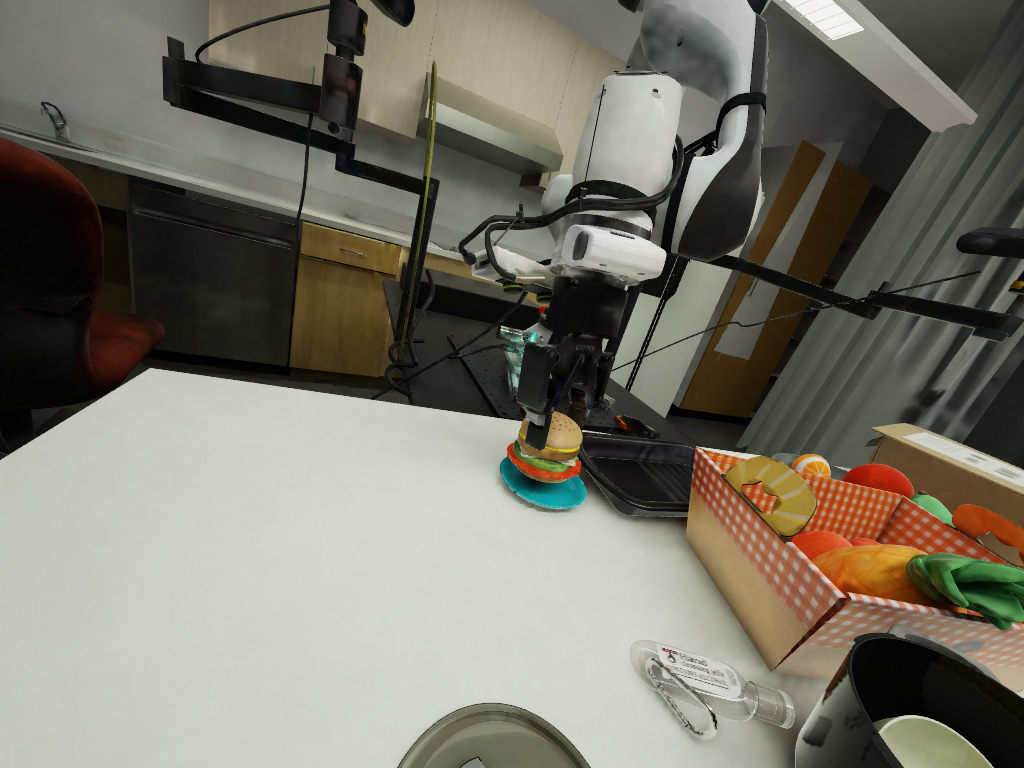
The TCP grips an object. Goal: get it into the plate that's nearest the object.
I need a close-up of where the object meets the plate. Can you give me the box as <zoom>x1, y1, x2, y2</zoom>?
<zoom>460, 370, 640, 550</zoom>
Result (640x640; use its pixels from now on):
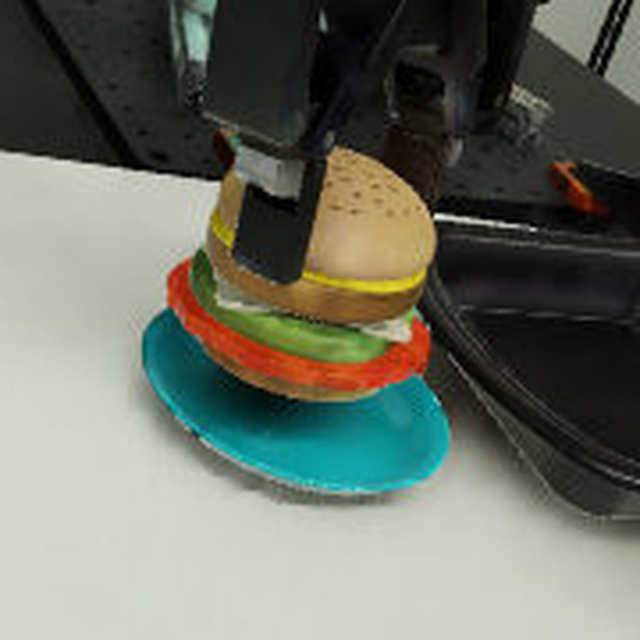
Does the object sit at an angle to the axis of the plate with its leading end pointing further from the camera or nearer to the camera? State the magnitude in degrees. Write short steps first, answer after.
If it were straight, the object would be seen about 61° from end-on
It's seen about 64° from end-on
Its top leans 64 - 61 = 3° further from the camera, so its leading end points nearer to the camera
Final answer: 3° nearer
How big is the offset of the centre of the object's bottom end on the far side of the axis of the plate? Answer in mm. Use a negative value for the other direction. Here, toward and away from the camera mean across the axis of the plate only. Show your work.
Leading end at [290, 350], plate at [296, 383]
Gap along the axis ≈ 8.1 mm
Pushed straight in, it lands at [282, 371]
Its miss has a component of 5.7 px further from the camera
Scale that way ≈ 1.64 px/mm
Offset = 5.7 / 1.64 = 3.5 mm
Final answer: 3.5
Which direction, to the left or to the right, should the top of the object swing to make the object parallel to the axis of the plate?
Right
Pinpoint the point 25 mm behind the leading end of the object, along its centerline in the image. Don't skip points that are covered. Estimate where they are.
[309, 279]
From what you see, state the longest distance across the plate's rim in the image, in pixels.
309
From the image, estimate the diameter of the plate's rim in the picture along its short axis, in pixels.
157
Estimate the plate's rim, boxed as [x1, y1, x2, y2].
[149, 298, 442, 484]
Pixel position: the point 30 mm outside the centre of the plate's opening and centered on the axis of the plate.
[325, 302]
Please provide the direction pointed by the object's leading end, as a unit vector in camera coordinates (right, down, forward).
[-0.22, 0.94, 0.27]
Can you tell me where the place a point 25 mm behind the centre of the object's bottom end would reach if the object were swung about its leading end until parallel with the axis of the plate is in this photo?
[314, 282]
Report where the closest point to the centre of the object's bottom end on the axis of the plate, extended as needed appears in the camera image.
[304, 361]
